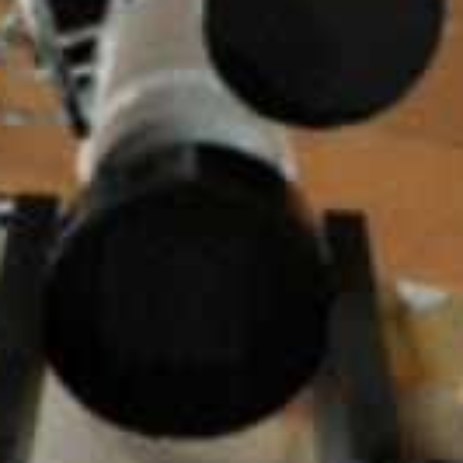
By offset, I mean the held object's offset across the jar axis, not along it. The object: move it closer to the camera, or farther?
Farther
